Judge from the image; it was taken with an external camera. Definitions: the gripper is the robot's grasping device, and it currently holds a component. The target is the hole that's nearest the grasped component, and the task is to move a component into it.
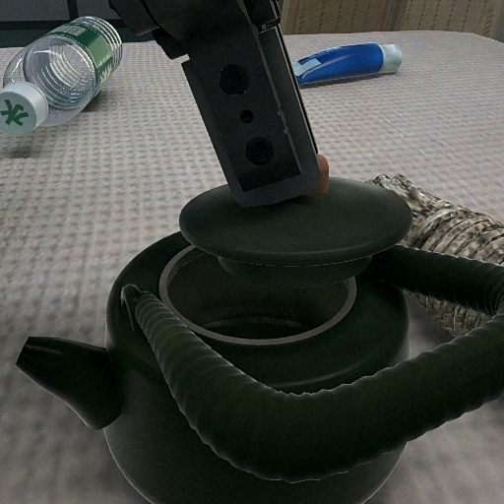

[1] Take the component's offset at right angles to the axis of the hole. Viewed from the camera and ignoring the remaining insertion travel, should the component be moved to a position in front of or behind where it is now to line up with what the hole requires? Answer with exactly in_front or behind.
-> behind
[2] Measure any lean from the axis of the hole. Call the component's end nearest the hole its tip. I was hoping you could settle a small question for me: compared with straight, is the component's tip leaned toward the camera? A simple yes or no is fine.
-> Yes
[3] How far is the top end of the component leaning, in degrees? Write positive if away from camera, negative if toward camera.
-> +7°
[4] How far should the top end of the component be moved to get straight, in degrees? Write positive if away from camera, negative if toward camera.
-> -7°
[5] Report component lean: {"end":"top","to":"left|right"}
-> {"end":"top","to":"left"}
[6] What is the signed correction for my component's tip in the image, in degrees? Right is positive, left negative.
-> -3°
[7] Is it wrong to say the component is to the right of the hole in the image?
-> No
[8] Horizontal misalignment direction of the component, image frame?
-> right
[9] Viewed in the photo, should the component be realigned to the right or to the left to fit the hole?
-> Left
